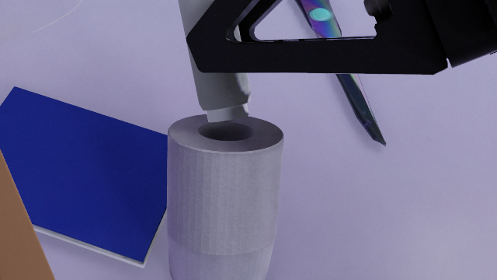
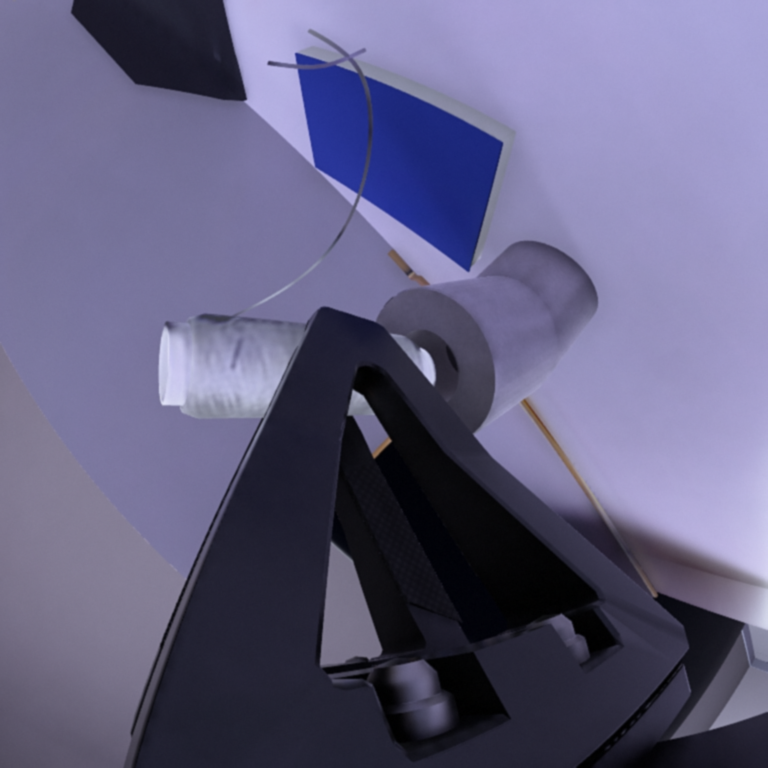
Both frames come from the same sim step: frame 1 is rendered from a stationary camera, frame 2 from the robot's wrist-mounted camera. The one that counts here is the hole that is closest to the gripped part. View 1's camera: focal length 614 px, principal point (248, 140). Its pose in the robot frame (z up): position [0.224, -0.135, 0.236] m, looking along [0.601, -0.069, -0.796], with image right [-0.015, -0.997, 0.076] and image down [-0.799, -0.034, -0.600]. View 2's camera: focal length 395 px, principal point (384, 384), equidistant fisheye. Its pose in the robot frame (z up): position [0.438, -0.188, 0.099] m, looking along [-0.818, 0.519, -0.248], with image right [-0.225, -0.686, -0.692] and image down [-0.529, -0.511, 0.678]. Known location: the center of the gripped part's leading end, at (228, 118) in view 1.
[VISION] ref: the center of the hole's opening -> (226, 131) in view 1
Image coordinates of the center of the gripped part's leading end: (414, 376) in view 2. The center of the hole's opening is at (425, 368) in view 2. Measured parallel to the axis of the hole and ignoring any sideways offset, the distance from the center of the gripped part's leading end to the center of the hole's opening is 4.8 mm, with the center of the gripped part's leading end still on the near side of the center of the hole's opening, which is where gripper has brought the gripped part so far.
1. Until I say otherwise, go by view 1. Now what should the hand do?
Swing the gripped part's rear end 14 deg to the right and 12 deg toward the viewer, pivoting on its leading end. Shift the gripped part 1 mm to the left. Then guide it straight in.
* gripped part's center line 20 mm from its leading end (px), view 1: (217, 62)
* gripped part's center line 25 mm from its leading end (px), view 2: (325, 371)
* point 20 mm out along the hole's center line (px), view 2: (367, 391)
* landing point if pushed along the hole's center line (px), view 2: (427, 371)
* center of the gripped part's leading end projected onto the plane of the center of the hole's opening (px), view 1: (228, 131)

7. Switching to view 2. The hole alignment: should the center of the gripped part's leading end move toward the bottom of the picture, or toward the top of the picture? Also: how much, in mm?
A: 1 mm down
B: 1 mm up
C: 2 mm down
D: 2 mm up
B

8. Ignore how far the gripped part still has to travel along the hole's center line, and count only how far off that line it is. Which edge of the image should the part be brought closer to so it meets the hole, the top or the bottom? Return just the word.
top
